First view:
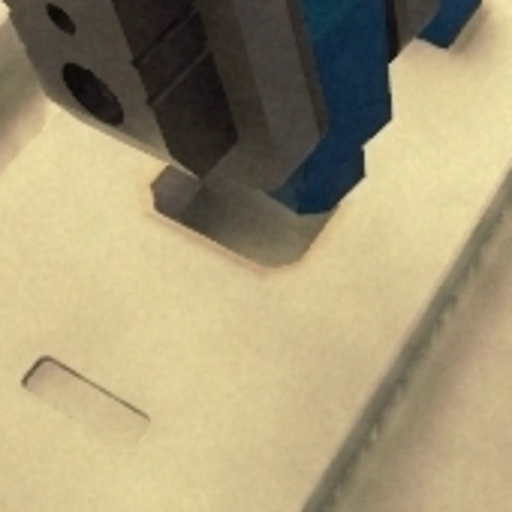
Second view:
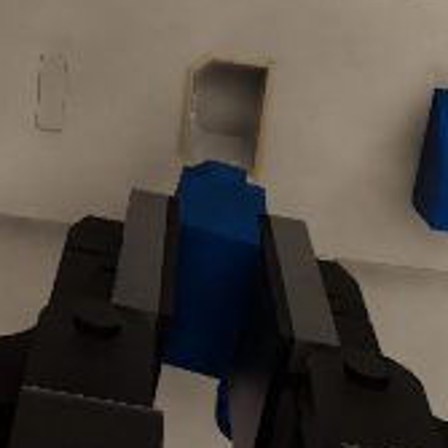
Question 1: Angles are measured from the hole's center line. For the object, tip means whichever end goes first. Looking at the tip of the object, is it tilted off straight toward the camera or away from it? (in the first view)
Toward
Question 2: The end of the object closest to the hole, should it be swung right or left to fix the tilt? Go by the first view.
It should be swung left.
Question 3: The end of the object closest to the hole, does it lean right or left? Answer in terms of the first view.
It leans right.
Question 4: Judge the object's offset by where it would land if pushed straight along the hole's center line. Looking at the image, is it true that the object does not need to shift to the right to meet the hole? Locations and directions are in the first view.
Yes
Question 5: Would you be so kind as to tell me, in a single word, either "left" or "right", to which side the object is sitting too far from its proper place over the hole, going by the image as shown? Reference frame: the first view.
right
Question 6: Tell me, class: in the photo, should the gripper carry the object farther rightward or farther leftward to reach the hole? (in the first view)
It should carry it farther leftward.
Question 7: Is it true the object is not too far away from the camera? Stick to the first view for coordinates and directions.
Yes
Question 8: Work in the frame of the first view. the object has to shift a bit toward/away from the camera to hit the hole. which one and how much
away, 5.6 mm
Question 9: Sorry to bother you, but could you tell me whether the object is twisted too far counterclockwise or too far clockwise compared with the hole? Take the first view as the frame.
Clockwise
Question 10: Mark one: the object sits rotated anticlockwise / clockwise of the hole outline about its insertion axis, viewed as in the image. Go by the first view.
clockwise
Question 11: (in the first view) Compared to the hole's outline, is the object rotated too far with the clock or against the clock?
with
